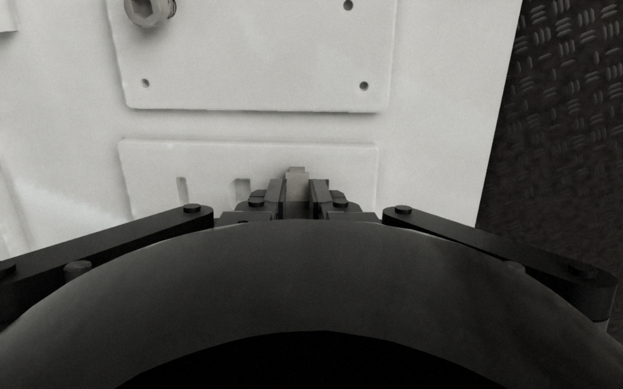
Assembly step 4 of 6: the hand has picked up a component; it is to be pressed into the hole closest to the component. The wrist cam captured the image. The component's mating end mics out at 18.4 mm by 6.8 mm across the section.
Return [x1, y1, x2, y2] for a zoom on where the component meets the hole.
[230, 110, 350, 230]
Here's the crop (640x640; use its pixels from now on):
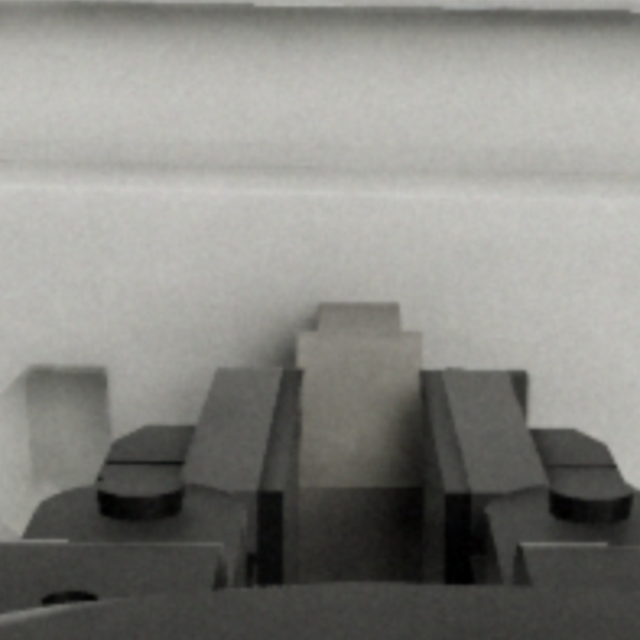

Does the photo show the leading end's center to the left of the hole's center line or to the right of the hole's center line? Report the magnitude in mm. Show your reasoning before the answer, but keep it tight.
Leading end at [359, 404], hole at [482, 474]
Gap along the axis ≈ 1.1 mm
Pushed straight in, it lands at [360, 399]
Its miss has a component of 132.0 px to the left
Scale that way ≈ 11.67 px/mm
Offset = 132.0 / 11.67 = 11.3 mm
Final answer: left, 11.3 mm

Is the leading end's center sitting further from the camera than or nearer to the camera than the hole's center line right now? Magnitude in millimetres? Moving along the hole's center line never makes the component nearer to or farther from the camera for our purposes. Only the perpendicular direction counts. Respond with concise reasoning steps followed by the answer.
Leading end at [359, 404], hole at [482, 474]
Gap along the axis ≈ 1.1 mm
Pushed straight in, it lands at [360, 399]
Its miss has a component of 55.6 px nearer to the camera
Scale that way ≈ 10.52 px/mm
Offset = 55.6 / 10.52 = 5.3 mm
Final answer: nearer, 5.3 mm

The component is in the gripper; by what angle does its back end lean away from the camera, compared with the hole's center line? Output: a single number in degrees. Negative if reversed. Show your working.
If it were straight, the component would be seen about 25° from end-on
It's seen about 24° from end-on
Its back end leans 25 - 24 = 1° nearer to the camera, so its leading end points further from the camera
Final answer: -1

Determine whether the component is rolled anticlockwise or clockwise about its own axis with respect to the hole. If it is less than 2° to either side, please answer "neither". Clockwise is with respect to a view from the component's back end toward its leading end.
neither

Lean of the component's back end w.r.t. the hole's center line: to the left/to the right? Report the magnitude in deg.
right, 6°

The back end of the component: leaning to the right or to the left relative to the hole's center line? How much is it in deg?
right, 6°
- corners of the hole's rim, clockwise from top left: [439, 369], [528, 371], [523, 574], [438, 571]
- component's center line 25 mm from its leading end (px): [361, 542]
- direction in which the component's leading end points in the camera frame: [-0.04, -0.43, 0.90]
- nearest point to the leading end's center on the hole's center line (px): [481, 479]
